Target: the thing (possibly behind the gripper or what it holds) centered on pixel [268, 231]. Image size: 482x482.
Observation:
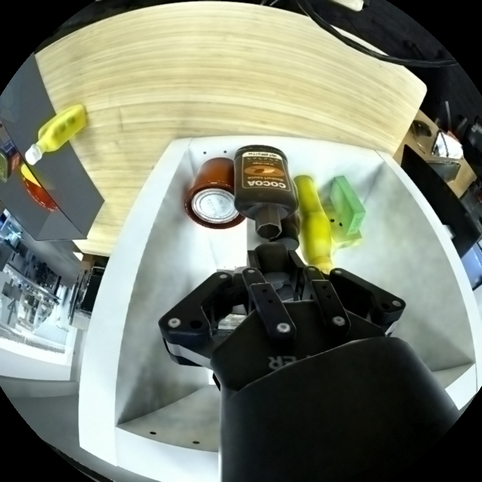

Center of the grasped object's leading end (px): [270, 250]
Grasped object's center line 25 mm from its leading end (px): [273, 276]
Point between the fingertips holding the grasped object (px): [270, 260]
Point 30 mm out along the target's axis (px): [270, 258]
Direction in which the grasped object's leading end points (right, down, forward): [-0.02, -0.85, 0.52]
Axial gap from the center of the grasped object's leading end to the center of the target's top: 21.4 mm
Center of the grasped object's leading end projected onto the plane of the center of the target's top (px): [268, 231]
